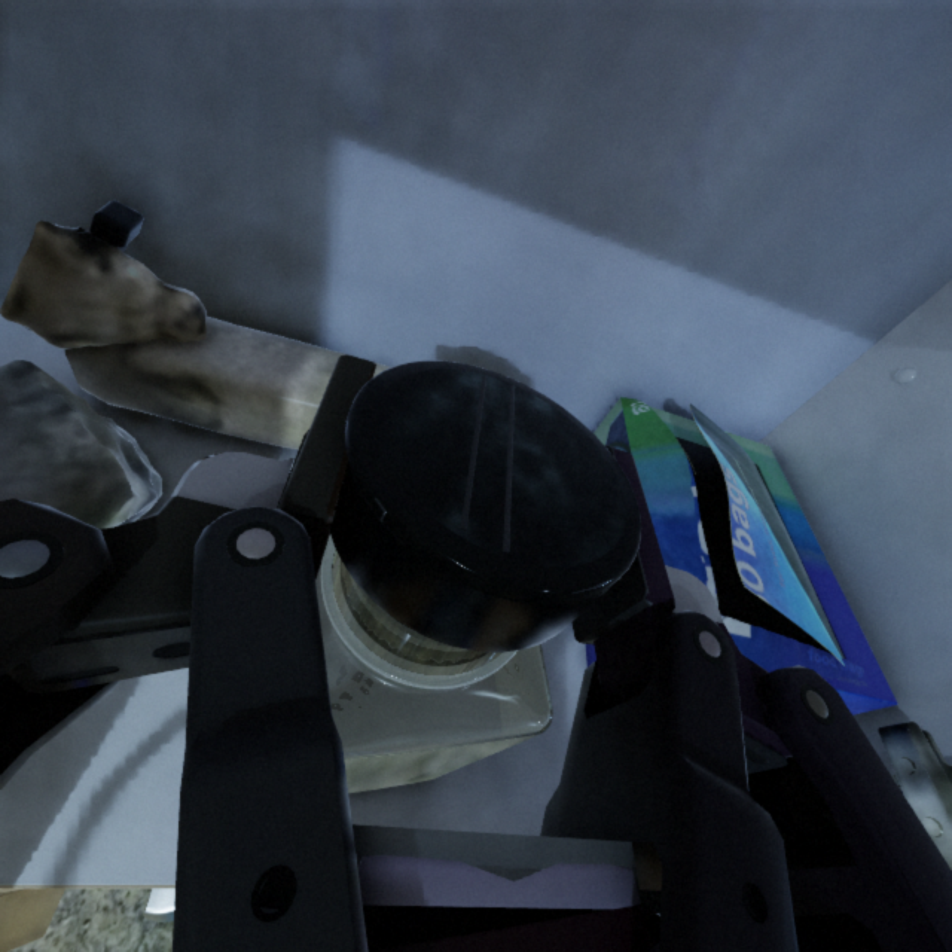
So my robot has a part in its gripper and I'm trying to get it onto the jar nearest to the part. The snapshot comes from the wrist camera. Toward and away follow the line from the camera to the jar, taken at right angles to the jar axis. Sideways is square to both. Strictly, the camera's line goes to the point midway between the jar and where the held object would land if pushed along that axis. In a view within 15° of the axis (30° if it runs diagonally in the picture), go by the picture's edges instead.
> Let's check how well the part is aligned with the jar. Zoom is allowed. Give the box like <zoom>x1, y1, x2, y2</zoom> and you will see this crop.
<zoom>240, 340, 670, 770</zoom>
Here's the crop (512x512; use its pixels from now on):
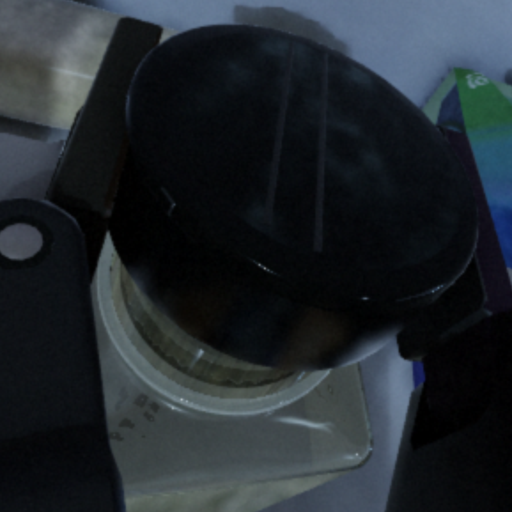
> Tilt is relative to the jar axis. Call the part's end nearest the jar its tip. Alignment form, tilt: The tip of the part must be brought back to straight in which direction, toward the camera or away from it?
The tip must be brought back 8° away from the camera.
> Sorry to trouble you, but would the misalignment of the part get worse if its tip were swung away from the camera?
No
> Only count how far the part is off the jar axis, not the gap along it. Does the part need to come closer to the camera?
No.
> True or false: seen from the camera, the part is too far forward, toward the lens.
True
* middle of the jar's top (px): (255, 236)
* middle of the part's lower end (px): (271, 213)
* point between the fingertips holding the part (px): (287, 106)
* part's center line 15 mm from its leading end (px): (308, 152)
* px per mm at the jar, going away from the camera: 4.3
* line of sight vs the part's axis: 46°
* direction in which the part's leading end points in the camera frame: [-0.39, 0.68, 0.63]
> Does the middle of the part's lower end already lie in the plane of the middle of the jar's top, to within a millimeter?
no
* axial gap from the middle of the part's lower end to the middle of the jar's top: 13.7 mm
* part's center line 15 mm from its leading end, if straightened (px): (301, 160)
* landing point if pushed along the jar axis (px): (249, 252)
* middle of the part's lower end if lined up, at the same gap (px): (277, 197)
